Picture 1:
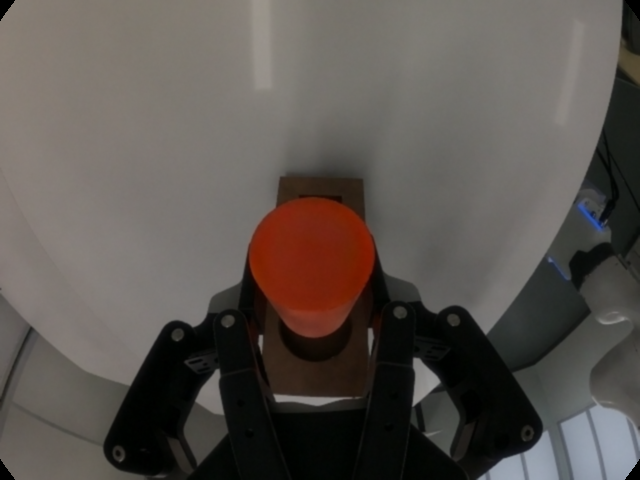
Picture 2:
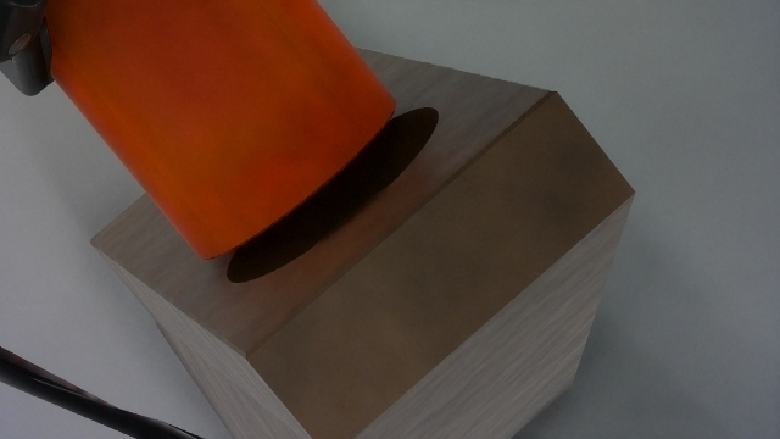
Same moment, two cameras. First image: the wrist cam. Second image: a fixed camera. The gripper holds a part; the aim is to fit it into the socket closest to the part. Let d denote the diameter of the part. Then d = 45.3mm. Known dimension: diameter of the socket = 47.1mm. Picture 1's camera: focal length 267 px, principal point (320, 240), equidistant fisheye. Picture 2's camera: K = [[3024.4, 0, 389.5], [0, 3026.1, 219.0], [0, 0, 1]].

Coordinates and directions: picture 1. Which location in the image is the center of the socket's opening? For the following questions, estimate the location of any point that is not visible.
(315, 325)
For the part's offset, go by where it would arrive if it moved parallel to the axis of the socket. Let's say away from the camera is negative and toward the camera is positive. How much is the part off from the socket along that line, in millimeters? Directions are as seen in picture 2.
-14.2 mm
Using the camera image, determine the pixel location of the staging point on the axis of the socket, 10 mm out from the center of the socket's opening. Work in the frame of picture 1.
(314, 323)
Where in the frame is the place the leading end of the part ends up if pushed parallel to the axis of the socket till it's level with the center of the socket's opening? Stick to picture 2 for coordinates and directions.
(307, 190)
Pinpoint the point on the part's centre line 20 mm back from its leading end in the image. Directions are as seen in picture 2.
(229, 94)
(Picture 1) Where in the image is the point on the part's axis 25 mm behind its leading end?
(313, 291)
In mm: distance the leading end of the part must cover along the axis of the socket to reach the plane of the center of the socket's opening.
2.6 mm
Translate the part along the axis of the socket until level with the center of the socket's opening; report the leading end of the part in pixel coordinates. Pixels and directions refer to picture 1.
(313, 302)
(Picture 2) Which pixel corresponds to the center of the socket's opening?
(331, 193)
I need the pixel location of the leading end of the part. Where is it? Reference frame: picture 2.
(298, 180)
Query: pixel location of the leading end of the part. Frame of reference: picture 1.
(313, 302)
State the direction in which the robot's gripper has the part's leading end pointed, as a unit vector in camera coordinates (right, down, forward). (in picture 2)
[0.61, 0.77, 0.19]
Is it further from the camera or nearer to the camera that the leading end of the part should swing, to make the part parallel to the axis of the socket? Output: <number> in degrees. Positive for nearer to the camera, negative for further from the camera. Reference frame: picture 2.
-3.3
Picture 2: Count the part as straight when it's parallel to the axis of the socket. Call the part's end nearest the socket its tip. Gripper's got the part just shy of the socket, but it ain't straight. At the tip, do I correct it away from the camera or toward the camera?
Away
